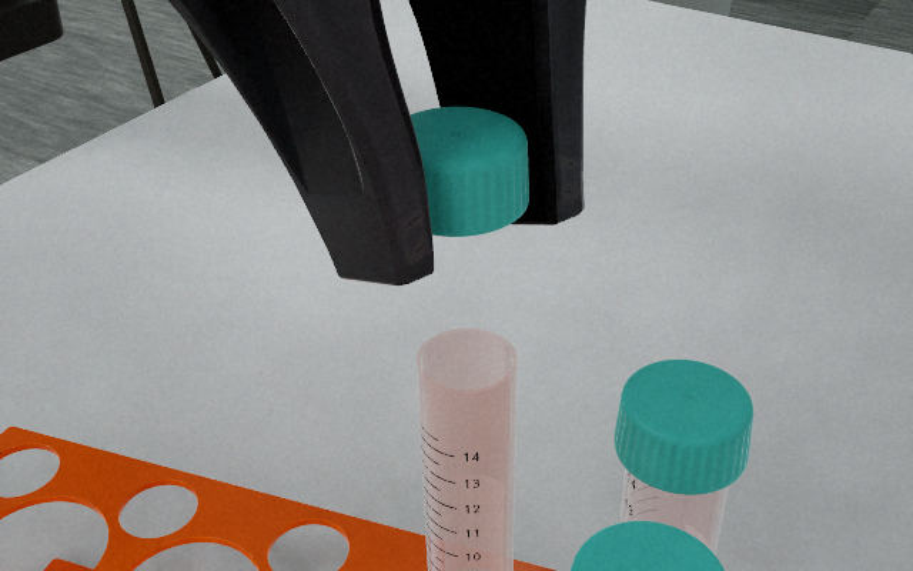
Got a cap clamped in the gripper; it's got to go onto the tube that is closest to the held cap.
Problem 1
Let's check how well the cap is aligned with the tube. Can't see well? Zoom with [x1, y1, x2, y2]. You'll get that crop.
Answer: [320, 70, 680, 430]
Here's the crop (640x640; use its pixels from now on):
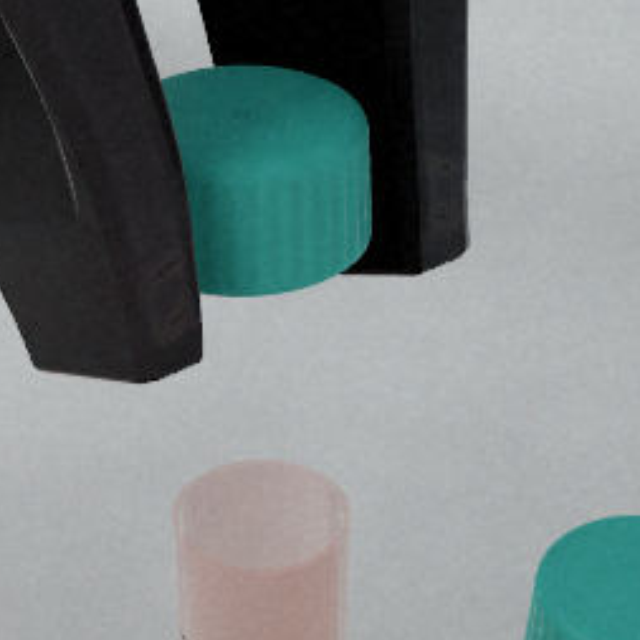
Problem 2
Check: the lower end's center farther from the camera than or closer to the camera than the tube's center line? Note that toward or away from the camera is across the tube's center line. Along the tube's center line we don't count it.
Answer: Closer
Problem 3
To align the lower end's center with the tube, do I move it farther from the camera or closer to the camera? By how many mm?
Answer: 0.9 mm farther
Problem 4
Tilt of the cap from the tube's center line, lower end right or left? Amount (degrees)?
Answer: 0°
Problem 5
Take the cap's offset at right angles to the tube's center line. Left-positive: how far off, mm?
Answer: 1.5 mm
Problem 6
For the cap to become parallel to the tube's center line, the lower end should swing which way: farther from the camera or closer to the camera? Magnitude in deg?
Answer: 0°
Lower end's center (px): [242, 231]
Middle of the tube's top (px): [261, 514]
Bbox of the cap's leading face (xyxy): [114, 171, 370, 298]
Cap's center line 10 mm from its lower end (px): [241, 121]
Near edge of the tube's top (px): [262, 574]
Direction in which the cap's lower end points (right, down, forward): [0.01, 0.83, 0.56]
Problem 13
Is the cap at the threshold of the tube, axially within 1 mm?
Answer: No
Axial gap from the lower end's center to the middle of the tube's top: 30.6 mm
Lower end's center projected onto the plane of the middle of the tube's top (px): [245, 520]
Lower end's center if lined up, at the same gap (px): [260, 225]
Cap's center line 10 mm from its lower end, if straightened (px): [241, 121]
